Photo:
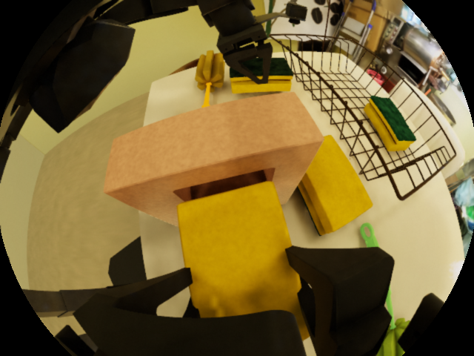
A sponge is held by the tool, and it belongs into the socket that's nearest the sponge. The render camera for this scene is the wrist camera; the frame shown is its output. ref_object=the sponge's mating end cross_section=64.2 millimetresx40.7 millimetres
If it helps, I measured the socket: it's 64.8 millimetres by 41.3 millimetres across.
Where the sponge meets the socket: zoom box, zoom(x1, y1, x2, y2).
zoom(90, 100, 330, 340)
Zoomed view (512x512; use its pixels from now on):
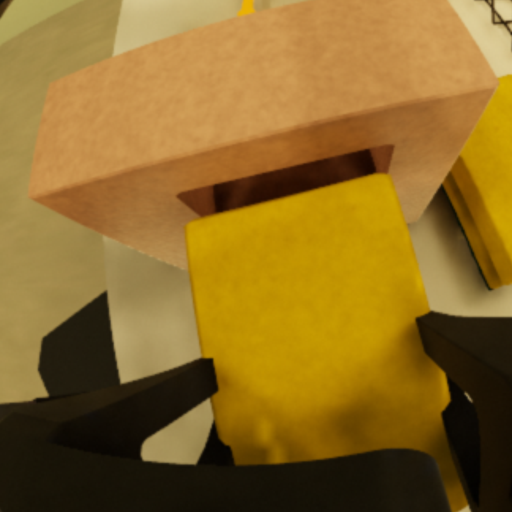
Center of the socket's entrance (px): [292, 194]
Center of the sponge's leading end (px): [294, 212]
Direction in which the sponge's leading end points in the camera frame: [-0.21, -0.89, 0.41]
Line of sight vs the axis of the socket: 68.5 degrees
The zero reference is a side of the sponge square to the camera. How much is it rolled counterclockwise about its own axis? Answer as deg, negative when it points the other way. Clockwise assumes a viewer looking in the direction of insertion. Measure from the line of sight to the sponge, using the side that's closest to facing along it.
9.5
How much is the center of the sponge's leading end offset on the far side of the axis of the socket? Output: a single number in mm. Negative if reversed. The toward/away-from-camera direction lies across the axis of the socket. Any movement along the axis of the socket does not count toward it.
6.0
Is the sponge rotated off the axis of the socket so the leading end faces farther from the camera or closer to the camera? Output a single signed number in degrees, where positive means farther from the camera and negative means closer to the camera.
-1.1
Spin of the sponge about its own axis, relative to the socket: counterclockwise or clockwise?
Counterclockwise
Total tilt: 1.1 degrees
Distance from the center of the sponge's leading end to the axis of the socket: 6.0 mm
